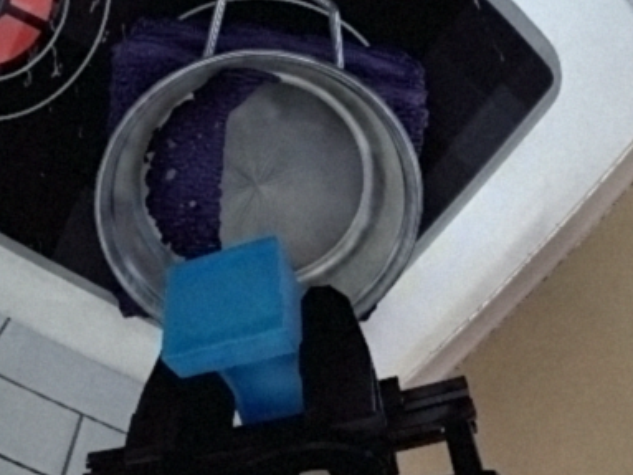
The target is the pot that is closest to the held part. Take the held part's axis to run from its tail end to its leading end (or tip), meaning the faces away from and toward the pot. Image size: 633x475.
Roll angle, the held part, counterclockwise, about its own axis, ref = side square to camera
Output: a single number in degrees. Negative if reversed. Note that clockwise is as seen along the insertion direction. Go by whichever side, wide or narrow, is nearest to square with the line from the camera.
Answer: 17
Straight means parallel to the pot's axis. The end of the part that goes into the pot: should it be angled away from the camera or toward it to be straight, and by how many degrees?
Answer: Away from the camera, 19°
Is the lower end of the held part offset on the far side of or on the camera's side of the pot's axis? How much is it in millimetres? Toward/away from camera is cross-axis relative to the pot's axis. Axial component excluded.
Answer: Far side, 24 mm
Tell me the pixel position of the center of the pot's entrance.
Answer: (260, 219)
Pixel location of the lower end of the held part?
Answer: (261, 318)
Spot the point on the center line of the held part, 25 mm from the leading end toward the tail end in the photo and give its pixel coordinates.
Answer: (267, 395)
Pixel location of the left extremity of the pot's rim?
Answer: (103, 233)
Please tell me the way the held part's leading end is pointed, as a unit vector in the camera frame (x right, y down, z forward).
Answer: [-0.09, -0.82, 0.56]
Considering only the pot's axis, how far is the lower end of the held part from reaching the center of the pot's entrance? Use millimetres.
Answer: 15 mm
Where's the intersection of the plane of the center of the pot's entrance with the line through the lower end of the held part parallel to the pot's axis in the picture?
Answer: (260, 290)
